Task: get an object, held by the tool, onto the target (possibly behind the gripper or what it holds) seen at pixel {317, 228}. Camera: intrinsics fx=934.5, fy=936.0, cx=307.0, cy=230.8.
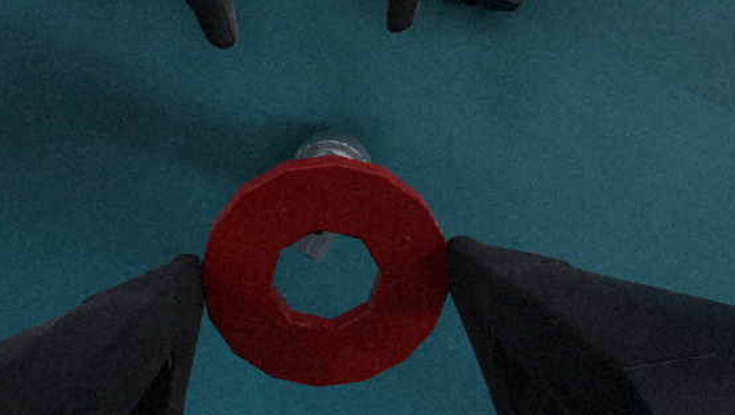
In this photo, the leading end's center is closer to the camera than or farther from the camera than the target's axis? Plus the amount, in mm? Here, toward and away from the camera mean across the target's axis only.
3.2 mm closer
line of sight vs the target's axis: 18 degrees
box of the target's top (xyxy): [286, 193, 349, 262]
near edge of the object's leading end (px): [351, 155]
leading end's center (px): [324, 269]
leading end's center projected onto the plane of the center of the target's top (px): [334, 217]
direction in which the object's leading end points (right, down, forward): [-0.02, -0.41, 0.91]
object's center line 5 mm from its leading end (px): [326, 282]
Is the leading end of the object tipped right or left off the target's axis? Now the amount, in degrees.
7 degrees left
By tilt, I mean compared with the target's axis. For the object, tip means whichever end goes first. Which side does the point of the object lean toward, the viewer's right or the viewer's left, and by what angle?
The viewer's left, 7°
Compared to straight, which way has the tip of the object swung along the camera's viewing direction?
Toward the camera
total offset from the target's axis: 4.4 mm
